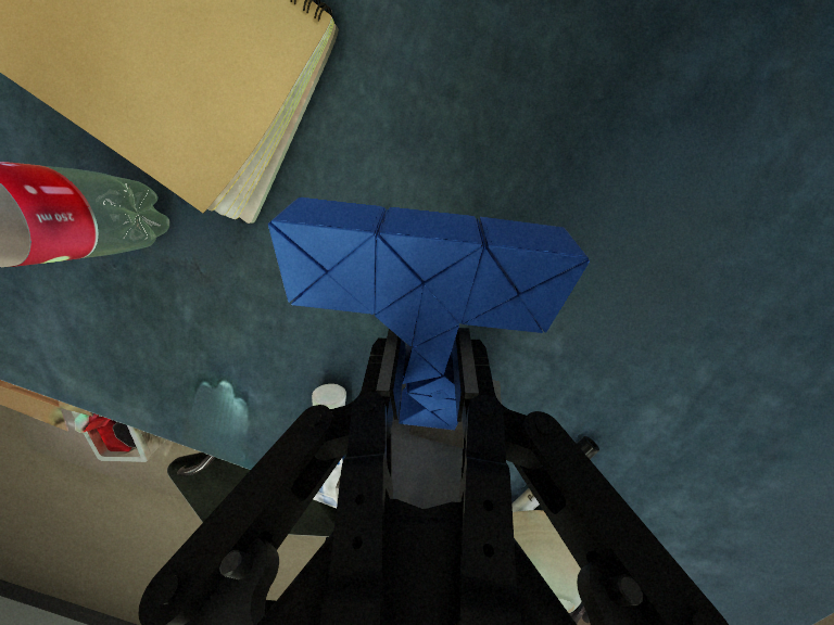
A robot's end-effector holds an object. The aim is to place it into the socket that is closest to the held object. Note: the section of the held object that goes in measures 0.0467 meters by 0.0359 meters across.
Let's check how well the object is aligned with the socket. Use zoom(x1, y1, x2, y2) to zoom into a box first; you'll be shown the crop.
zoom(170, 60, 580, 470)
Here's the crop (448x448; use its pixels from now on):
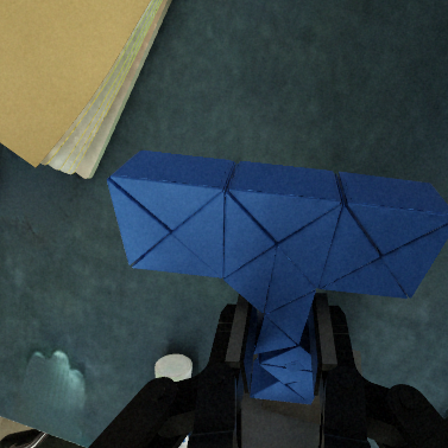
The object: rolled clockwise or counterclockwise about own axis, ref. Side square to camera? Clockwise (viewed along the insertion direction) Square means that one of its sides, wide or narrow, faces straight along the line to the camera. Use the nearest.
counterclockwise
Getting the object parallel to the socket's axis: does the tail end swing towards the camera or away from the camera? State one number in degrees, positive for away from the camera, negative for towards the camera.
5.6
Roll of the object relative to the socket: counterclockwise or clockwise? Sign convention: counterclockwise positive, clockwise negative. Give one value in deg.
8.0
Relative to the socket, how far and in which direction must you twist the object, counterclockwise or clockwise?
Twist it 8.0° clockwise.
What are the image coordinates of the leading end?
(283, 364)
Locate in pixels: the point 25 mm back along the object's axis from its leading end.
(289, 338)
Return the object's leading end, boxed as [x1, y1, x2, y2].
[252, 330, 312, 405]
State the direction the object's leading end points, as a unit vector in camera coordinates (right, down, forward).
[-0.09, 0.75, 0.66]
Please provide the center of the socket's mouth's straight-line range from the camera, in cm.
19.8 cm
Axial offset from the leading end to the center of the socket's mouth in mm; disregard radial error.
12.1 mm
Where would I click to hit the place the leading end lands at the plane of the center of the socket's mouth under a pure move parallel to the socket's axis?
(280, 377)
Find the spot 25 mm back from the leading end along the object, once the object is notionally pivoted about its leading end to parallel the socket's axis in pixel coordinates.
(291, 335)
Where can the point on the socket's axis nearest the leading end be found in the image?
(305, 367)
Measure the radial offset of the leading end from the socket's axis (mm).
13.0
